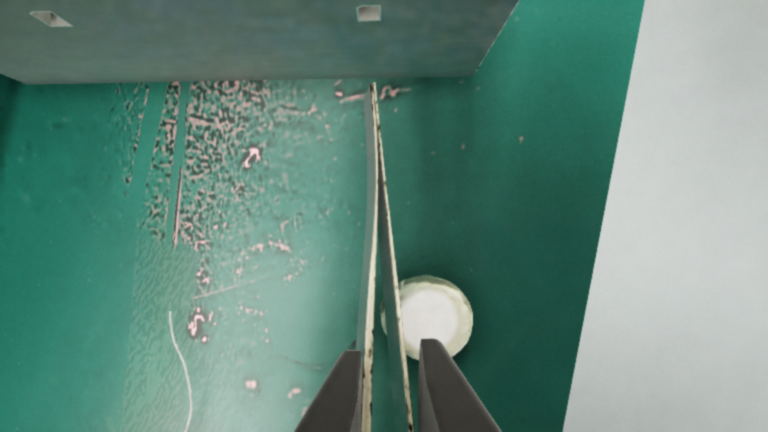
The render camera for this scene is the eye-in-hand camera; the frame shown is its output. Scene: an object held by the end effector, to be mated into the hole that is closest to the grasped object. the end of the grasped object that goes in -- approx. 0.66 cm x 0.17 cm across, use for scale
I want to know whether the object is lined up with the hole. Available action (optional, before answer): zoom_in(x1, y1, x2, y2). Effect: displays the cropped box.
zoom_in(200, 0, 490, 290)
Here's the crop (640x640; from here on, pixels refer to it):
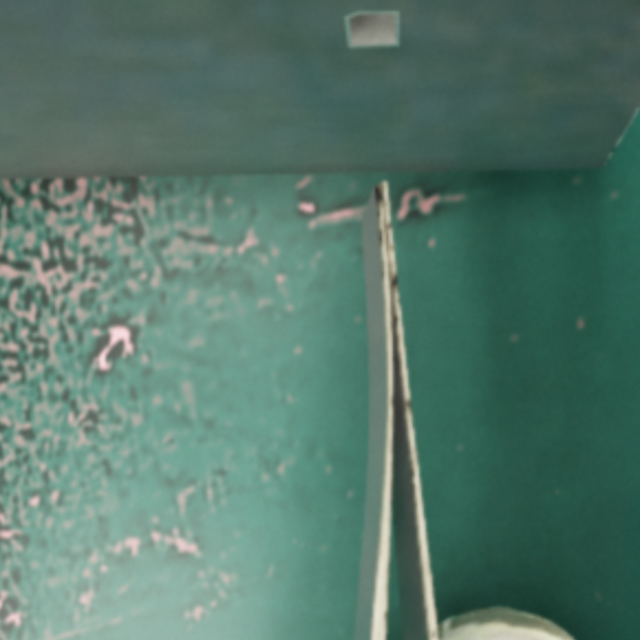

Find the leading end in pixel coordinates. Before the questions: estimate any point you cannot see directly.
(374, 198)

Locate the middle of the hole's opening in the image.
(372, 29)

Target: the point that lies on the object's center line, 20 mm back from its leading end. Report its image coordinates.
(380, 387)

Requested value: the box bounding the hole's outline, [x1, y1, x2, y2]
[348, 13, 395, 45]

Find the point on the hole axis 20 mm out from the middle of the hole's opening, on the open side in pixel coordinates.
(376, 237)

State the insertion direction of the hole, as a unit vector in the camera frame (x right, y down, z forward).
[-0.02, -1.00, 0.02]

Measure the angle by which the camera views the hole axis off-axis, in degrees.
72

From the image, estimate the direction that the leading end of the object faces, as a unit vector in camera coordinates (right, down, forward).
[-0.04, -0.92, 0.40]

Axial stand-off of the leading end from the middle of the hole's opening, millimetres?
17 mm

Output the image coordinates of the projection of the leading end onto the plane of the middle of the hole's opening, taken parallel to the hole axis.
(371, 24)

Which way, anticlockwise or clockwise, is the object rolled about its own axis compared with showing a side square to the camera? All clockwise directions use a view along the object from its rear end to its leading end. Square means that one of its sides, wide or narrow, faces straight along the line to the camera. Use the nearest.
clockwise

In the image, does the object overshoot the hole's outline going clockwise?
Yes.

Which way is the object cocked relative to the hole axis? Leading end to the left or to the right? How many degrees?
1 degree left

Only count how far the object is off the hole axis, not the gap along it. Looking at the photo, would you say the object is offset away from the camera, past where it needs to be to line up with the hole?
No

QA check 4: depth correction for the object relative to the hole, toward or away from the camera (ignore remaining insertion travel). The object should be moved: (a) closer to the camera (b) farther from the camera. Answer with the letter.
b

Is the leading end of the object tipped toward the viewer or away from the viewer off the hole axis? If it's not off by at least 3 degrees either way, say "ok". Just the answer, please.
away

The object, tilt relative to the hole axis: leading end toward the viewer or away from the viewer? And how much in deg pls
22 degrees away
